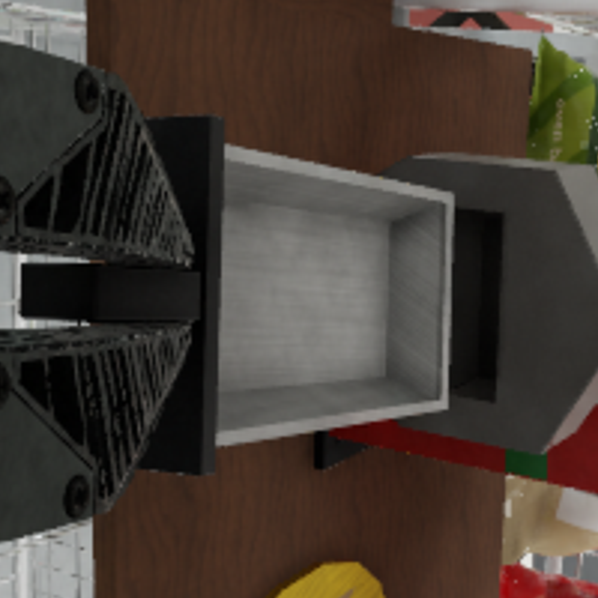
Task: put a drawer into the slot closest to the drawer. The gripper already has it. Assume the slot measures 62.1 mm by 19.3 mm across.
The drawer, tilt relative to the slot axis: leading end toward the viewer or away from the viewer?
away

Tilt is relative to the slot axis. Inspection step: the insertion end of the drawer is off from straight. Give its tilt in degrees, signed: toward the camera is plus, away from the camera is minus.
-4°

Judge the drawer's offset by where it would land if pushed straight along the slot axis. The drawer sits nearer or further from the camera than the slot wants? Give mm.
Nearer, 11.4 mm.

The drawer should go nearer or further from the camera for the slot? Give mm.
Further, 11.4 mm.

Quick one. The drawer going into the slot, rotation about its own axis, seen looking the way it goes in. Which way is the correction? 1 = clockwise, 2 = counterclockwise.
1

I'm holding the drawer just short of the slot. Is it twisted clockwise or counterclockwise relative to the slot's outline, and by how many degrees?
Counterclockwise, 6 degrees.

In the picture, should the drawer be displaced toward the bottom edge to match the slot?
Yes

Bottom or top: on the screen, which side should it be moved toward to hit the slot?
bottom

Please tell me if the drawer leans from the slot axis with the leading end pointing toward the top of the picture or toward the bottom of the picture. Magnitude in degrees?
down, 9°

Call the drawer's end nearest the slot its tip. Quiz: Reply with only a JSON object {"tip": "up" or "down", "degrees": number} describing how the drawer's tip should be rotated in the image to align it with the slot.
{"tip": "up", "degrees": 9}
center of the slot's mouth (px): (472, 305)
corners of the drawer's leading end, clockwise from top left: (400, 193), (454, 193), (448, 409), (394, 405)
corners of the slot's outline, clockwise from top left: (450, 206), (504, 212), (495, 403), (443, 393)
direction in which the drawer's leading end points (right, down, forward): [0.38, 0.00, 0.92]
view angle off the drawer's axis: 30°
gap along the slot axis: 44.3 mm
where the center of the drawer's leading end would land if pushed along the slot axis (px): (496, 278)
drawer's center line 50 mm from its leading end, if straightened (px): (315, 334)
